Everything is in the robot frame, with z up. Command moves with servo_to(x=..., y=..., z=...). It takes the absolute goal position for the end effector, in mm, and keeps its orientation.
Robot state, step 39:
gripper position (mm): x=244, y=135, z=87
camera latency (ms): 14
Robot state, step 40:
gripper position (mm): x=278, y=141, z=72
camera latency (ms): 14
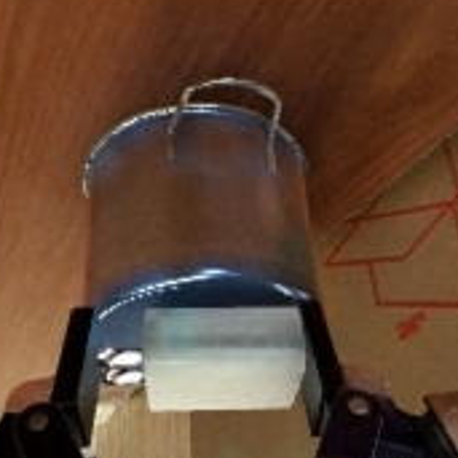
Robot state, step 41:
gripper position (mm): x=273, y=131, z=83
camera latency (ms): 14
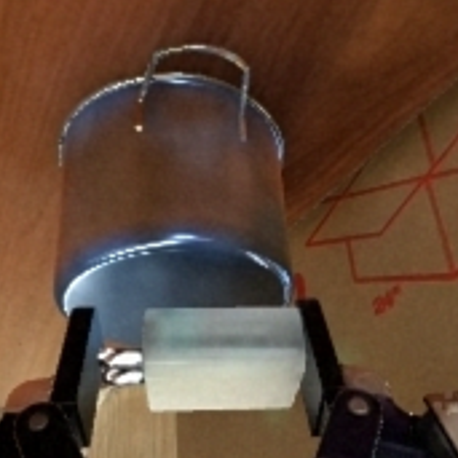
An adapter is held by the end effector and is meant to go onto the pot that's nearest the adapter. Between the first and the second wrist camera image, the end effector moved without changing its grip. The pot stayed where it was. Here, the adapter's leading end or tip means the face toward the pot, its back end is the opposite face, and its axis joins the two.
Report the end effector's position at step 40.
x=278, y=141, z=72

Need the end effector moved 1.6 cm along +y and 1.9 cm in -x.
servo_to(x=254, y=147, z=83)

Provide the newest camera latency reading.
14 ms
